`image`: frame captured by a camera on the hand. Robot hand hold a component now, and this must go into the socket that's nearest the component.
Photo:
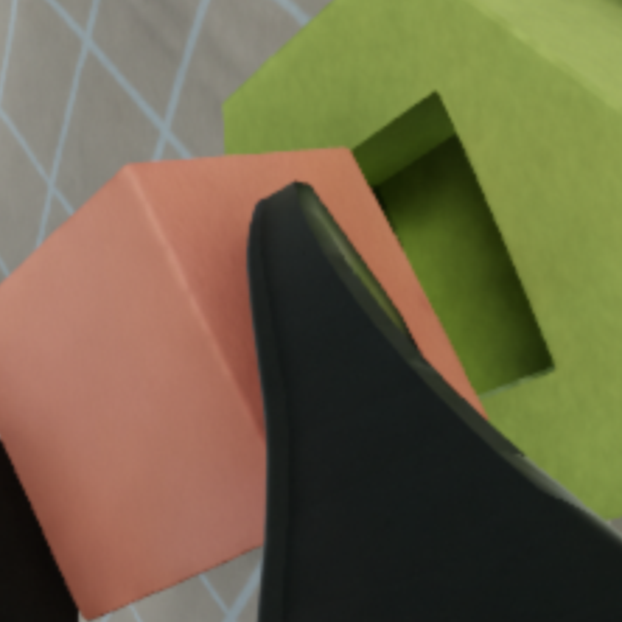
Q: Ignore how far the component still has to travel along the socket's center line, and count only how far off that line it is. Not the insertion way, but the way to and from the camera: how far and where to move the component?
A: 2.7 mm closer to the camera

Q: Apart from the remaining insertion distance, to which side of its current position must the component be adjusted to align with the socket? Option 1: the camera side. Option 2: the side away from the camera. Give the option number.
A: 1

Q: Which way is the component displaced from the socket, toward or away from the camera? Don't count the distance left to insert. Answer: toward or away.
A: away

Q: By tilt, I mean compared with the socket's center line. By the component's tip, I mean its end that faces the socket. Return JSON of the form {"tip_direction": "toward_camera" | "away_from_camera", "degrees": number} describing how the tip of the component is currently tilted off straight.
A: {"tip_direction": "away_from_camera", "degrees": 13}

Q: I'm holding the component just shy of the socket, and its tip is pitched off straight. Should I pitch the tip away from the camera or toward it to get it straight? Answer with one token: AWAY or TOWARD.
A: TOWARD

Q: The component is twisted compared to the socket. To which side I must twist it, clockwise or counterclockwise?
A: Clockwise

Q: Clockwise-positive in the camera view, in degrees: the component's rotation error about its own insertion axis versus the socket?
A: -5°

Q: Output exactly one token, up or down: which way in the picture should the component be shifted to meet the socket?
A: up

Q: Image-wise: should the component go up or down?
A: Up

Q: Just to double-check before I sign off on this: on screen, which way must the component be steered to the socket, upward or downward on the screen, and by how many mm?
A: Upward, 4.8 mm
